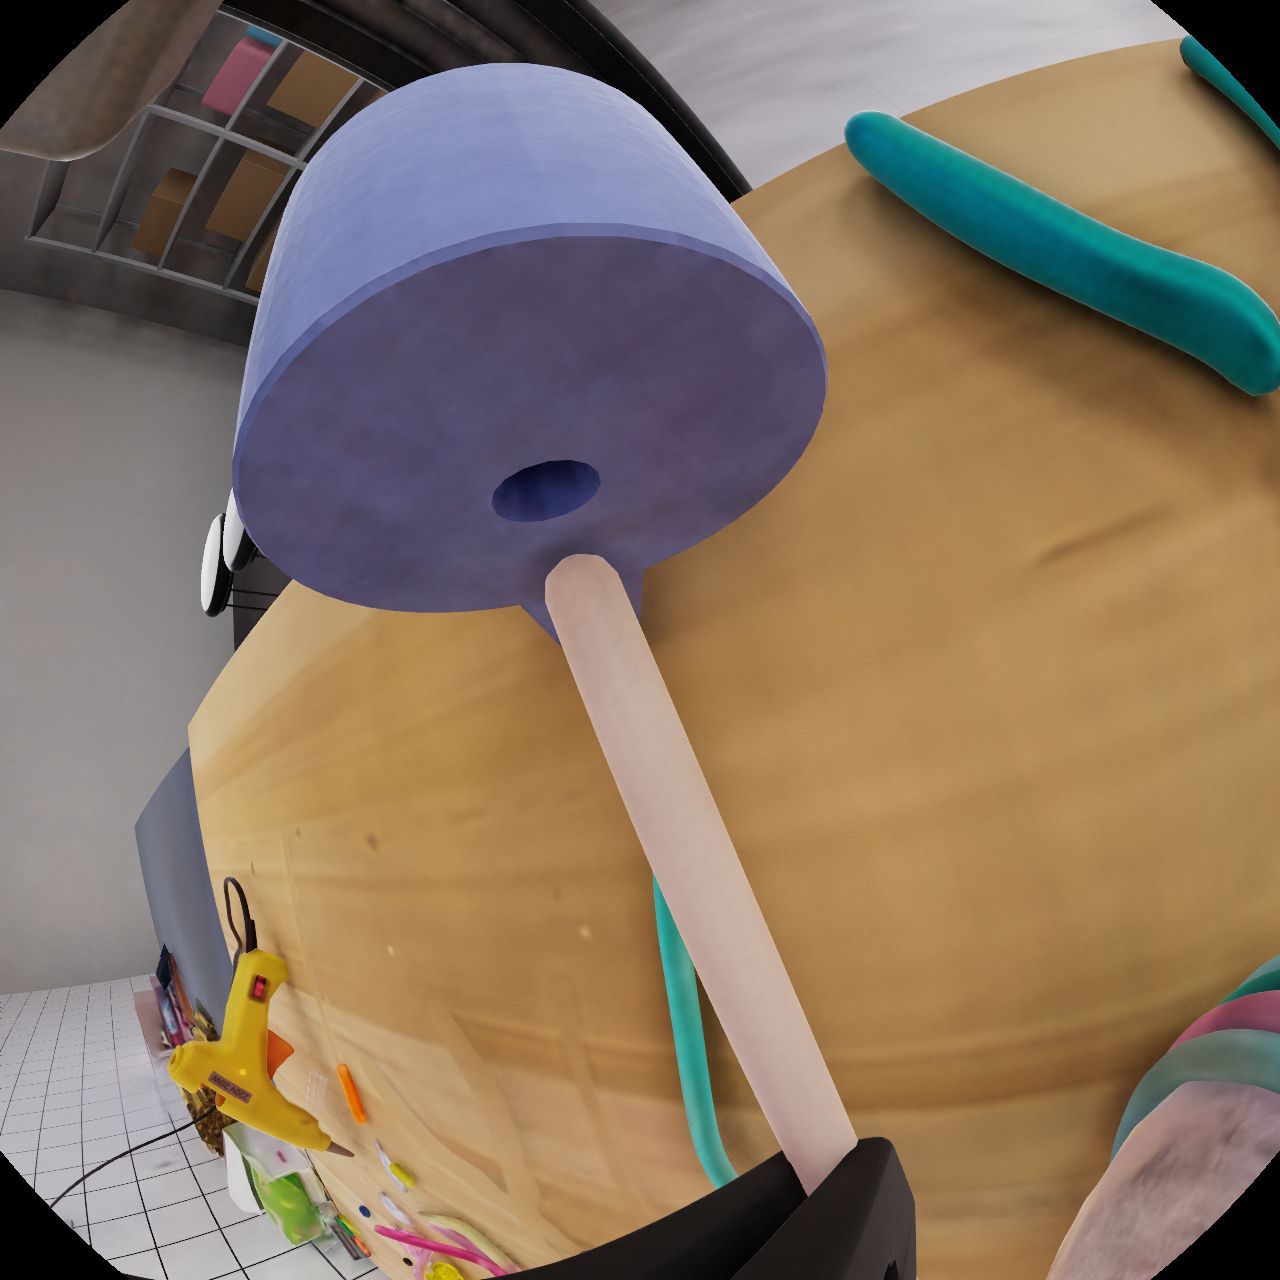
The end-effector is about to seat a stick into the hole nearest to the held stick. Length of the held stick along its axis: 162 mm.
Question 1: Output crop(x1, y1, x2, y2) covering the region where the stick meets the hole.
crop(330, 370, 820, 860)
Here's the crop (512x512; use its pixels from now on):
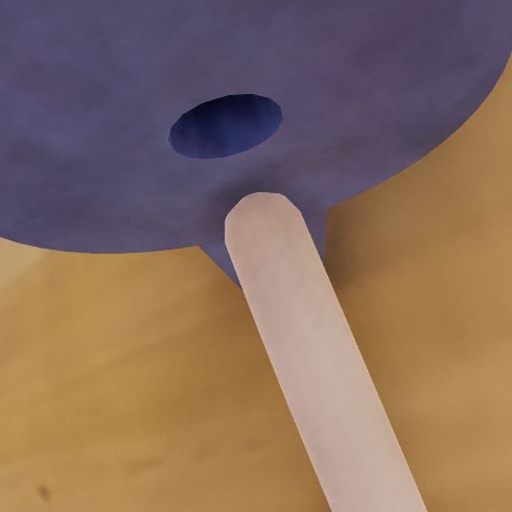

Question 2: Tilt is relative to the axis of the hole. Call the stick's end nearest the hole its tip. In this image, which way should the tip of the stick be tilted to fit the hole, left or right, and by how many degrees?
Right, 7 degrees

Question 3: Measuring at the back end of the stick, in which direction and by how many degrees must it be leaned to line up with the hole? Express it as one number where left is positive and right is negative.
+7°

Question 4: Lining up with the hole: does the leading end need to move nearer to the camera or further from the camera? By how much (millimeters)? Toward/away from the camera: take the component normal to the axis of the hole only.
9.2 mm nearer

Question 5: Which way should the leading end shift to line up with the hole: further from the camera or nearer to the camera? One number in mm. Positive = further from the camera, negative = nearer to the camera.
-9.2

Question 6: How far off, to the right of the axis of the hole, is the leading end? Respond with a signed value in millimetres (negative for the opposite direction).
0.6

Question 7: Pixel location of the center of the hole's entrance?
[226, 128]

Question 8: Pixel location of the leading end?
[251, 199]

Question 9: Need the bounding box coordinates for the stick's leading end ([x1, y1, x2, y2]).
[219, 181, 282, 216]

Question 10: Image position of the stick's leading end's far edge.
[254, 211]

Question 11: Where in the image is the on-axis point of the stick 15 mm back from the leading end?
[311, 343]

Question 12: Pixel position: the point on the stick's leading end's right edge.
[282, 187]

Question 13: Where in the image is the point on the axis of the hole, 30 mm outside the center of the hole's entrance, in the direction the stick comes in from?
[326, 493]

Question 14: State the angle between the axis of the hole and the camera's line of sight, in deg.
59

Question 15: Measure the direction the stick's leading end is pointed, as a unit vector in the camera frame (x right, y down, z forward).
[-0.39, -0.89, 0.23]

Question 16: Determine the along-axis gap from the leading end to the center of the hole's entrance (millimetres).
2.9

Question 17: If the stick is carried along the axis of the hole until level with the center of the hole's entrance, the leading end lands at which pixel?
[244, 174]
